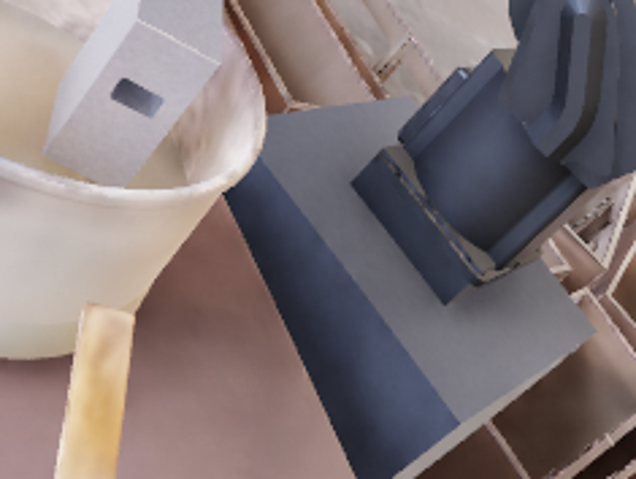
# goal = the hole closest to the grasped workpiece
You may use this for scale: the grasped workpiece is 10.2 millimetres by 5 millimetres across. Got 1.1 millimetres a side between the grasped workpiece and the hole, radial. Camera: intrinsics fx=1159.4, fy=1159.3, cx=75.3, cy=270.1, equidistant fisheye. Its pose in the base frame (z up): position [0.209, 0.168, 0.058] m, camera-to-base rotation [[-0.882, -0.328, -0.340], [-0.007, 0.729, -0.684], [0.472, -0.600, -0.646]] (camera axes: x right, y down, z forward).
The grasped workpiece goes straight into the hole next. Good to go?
Not yet. Turn the grasped workpiece 12° clockwise, as seen from its back end. Then guide it straight in.
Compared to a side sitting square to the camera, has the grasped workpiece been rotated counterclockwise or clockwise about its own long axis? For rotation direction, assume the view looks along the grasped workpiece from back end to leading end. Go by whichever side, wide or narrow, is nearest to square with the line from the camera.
clockwise
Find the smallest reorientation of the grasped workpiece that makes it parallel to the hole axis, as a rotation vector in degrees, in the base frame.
[-1, 0, 0]
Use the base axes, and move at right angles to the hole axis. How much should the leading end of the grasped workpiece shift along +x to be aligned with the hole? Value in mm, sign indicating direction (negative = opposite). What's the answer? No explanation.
0.3
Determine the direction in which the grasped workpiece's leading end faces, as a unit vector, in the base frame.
[-0.13, -0.99, -0.02]
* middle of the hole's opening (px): [136, 98]
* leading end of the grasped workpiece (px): [108, 314]
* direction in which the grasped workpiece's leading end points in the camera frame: [0.12, -0.67, 0.73]
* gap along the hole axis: 74.9 mm
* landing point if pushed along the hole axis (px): [138, 98]
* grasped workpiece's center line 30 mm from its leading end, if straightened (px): [91, 433]
